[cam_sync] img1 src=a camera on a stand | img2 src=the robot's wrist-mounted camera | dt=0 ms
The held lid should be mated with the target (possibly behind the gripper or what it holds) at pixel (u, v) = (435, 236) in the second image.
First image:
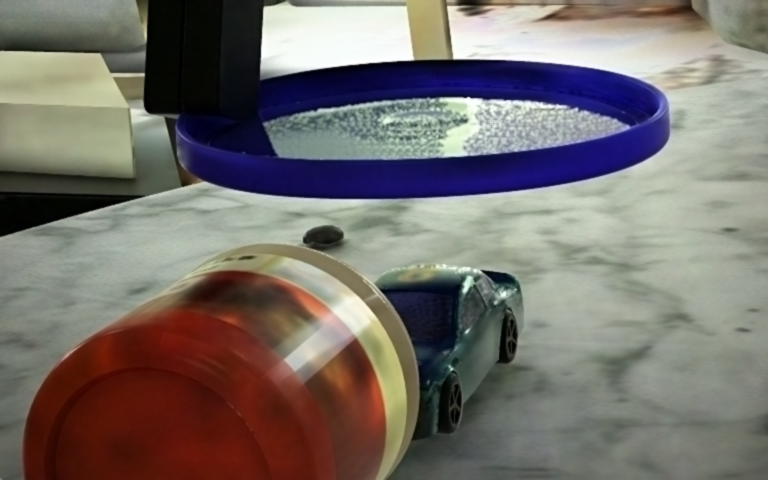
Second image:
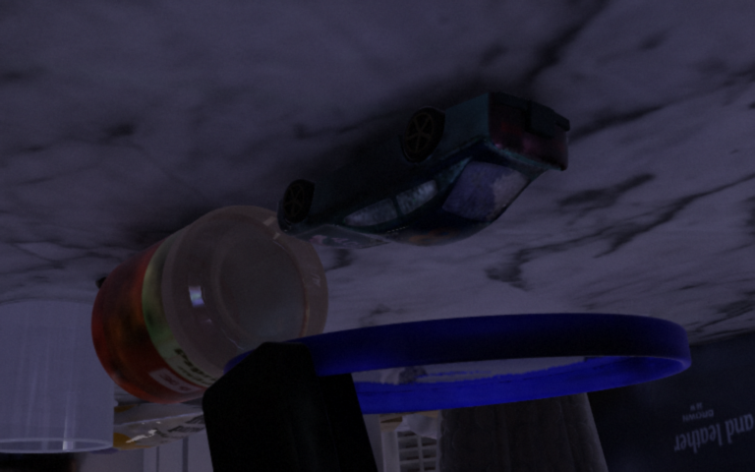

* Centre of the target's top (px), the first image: (422, 272)
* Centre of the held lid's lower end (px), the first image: (423, 144)
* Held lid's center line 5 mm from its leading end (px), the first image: (421, 117)
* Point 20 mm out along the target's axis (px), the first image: (416, 165)
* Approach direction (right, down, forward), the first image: [0.06, 0.97, 0.24]
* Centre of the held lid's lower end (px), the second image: (450, 354)
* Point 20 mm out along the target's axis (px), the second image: (444, 333)
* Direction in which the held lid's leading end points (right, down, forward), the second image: [-0.07, -0.96, 0.29]
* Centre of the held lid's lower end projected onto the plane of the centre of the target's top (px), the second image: (439, 238)
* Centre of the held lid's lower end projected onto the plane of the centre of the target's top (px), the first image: (430, 273)
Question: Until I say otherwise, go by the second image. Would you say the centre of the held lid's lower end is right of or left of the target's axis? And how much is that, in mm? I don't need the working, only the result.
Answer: 0.8 mm right
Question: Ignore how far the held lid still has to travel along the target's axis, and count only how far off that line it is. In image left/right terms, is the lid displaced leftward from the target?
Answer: No
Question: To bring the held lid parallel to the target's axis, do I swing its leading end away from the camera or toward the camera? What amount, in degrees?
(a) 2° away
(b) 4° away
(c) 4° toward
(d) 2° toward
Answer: a
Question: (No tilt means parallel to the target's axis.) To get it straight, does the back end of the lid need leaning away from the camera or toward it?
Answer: Toward the camera
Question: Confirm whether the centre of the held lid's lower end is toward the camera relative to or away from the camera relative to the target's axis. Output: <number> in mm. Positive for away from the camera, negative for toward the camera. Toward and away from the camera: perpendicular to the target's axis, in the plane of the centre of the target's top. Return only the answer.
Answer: 1.5
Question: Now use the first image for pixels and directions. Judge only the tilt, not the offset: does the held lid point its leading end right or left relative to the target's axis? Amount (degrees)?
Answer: 1° left
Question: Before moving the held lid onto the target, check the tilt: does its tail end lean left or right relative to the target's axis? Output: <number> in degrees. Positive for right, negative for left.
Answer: 1
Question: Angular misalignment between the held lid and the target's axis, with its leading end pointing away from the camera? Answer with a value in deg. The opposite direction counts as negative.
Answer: 1
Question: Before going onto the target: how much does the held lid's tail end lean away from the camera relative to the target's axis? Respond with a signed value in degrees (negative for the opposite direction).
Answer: -1
